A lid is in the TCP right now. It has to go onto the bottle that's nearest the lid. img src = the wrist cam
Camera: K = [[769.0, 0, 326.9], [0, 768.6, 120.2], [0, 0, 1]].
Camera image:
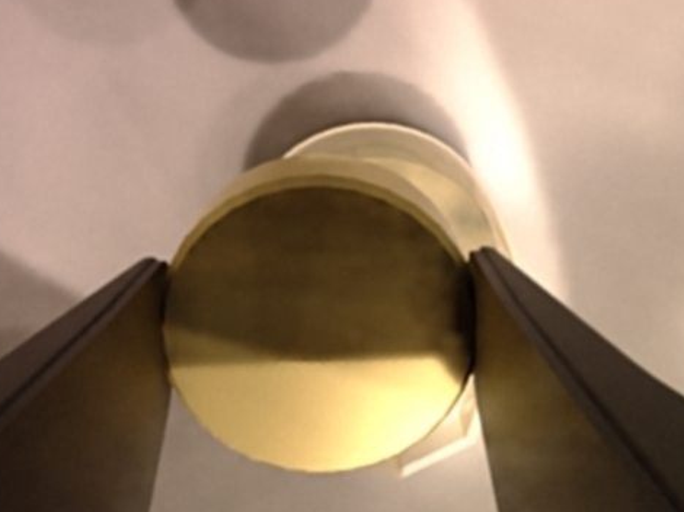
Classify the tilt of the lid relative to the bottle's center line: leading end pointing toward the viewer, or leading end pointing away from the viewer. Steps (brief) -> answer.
If it were straight, the lid would be seen about 29° from end-on
It's seen about 25° from end-on
Its back end leans 29 - 25 = 4° toward the viewer, so its leading end points away from the viewer
So: away
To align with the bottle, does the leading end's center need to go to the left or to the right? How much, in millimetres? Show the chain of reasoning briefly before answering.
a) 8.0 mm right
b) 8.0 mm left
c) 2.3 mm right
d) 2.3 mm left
Leading end at [320, 296], bottle at [386, 383]
Gap along the axis ≈ 4.3 mm
Pushed straight on, it lands at [321, 279]
Its miss has a component of 60.0 px to the left
Scale that way ≈ 7.49 px/mm
Offset = 60.0 / 7.49 = 8.0 mm
So: a
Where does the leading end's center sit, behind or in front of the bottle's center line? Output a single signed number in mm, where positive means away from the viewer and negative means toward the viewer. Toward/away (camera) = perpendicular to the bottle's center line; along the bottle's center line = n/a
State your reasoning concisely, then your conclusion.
Leading end at [320, 296], bottle at [386, 383]
Gap along the axis ≈ 4.3 mm
Pushed straight on, it lands at [321, 279]
Its miss has a component of 106.8 px toward the viewer
Scale that way ≈ 6.59 px/mm
Offset = 106.8 / 6.59 = 16.2 mm
So: -16.2
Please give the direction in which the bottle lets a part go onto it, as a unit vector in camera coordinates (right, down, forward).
[0.01, -0.28, 0.96]
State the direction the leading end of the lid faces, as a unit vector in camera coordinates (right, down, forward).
[0.02, -0.21, 0.98]
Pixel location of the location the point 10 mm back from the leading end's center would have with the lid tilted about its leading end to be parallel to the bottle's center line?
[319, 340]
